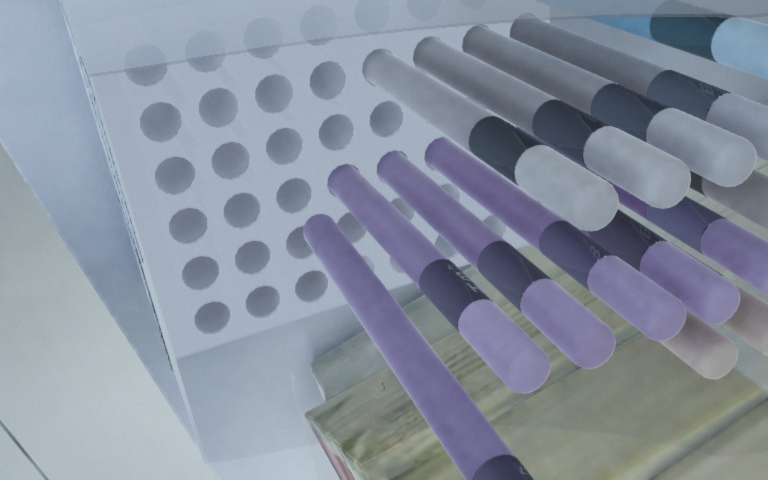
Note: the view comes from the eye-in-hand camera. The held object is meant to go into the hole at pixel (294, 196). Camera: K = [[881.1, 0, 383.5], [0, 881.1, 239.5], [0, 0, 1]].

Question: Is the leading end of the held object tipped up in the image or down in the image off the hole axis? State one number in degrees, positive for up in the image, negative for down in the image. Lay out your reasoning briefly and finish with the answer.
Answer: Leading end at (317, 227)
50 mm back along its center line: (388, 325)
If it were straight, that would be at (394, 324)
The difference has a component of 0.0 px down in the image
At about 4.24 px/mm, that's 0.0 / 4.24 = 0.0 mm
Its back end leans asin(0.0 / 50) = 0° that way
Final answer: 0
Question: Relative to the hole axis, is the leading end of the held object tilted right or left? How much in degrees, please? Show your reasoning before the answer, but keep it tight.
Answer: Leading end at (317, 227)
50 mm back along its center line: (388, 325)
If it were straight, that would be at (394, 324)
The difference has a component of 6.1 px left
At about 4.67 px/mm, that's 6.1 / 4.67 = 1.3 mm
Its back end leans asin(1.3 / 50) = 1° that way, so its leading end points right
Final answer: 1° right
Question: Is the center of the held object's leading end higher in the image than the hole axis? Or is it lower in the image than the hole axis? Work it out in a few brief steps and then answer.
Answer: Leading end at (317, 227), hole at (294, 196)
Gap along the axis ≈ 8.7 mm
Pushed straight in, it lands at (307, 214)
Its miss has a component of 20.0 px down in the image
Scale that way ≈ 3.58 px/mm
Offset = 20.0 / 3.58 = 5.6 mm
Final answer: lower
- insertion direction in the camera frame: [-0.37, -0.40, 0.84]
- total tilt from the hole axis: 1°
